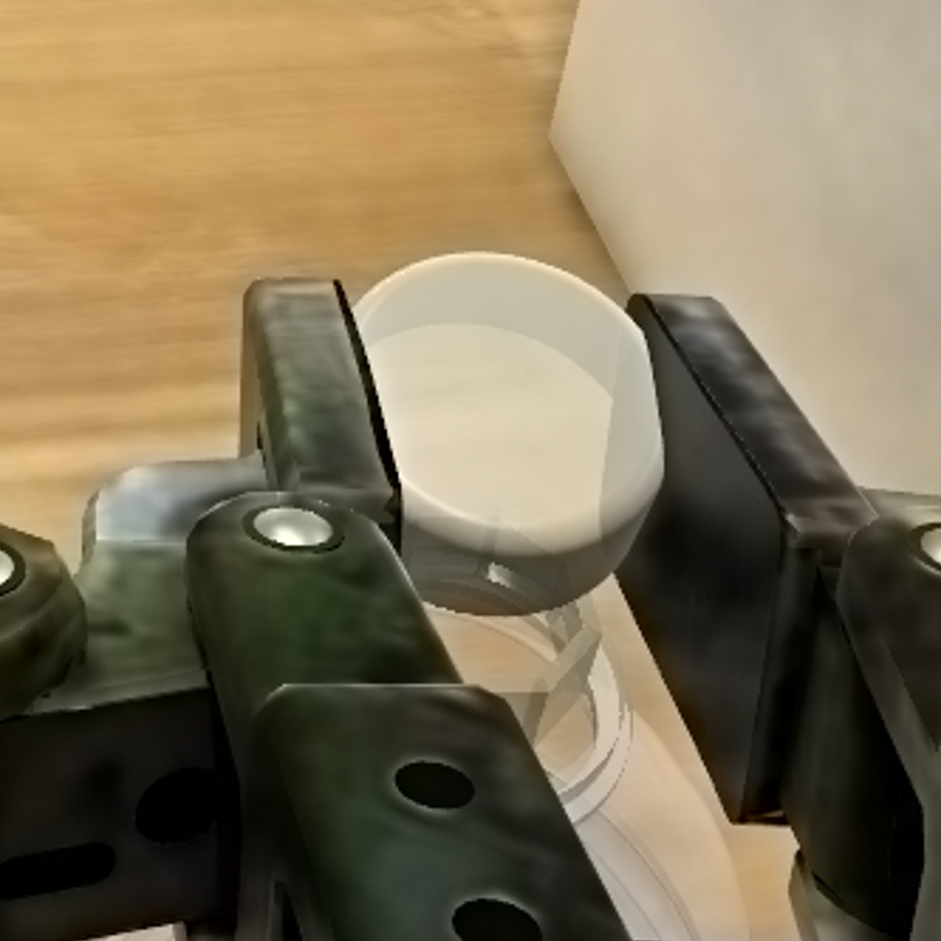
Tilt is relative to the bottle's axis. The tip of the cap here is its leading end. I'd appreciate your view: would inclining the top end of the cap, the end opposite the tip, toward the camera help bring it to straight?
No

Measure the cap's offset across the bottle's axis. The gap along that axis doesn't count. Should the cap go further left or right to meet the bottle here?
right

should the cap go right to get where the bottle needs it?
yes

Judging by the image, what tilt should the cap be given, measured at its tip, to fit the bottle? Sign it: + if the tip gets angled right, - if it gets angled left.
3.0°

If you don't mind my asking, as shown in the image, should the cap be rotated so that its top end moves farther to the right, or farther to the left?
Its top end should move 3.0° farther to the left.

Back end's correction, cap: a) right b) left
b
